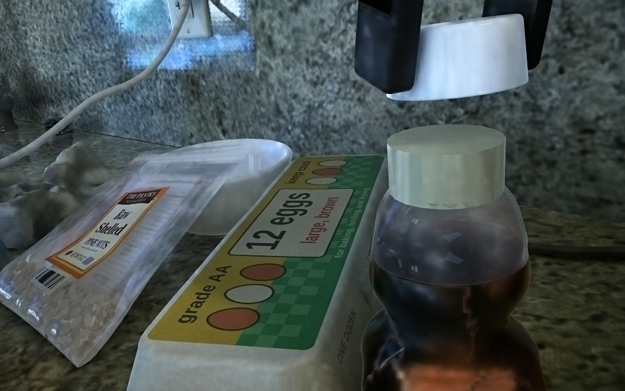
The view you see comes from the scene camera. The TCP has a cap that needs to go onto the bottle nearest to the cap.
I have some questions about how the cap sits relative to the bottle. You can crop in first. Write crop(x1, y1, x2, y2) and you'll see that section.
crop(360, 0, 600, 240)
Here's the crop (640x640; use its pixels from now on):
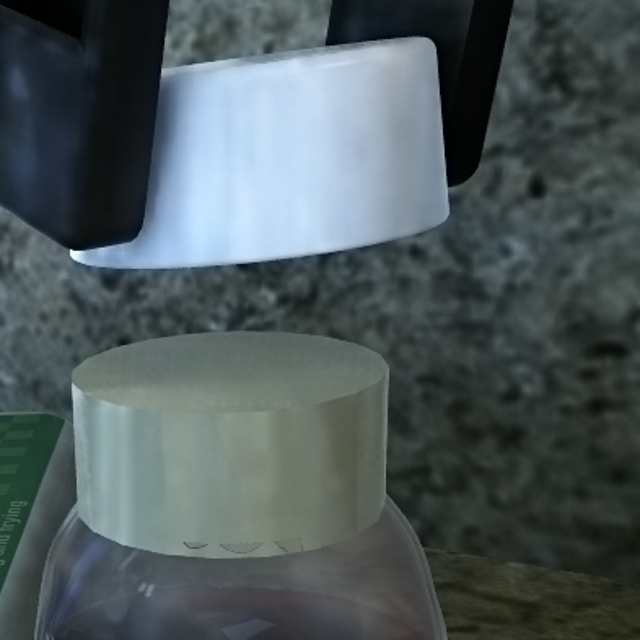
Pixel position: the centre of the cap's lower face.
[253, 235]
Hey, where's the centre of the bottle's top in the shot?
[225, 368]
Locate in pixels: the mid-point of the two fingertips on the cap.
[227, 199]
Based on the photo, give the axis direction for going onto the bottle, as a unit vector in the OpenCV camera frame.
[0.09, 0.93, 0.35]
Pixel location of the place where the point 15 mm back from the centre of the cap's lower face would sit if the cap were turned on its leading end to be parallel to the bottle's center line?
[253, 98]
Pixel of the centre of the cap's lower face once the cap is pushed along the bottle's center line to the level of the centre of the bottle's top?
[254, 362]
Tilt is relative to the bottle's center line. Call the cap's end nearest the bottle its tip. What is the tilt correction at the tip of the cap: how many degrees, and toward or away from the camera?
3° away from the camera
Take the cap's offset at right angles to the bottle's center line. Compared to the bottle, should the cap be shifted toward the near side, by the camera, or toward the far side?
Toward the near side, 2.4 mm.
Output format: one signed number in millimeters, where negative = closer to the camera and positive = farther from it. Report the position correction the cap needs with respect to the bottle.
-2.4
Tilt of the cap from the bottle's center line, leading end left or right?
Right
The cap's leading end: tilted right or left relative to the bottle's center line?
Right
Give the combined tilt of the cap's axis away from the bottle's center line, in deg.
4°
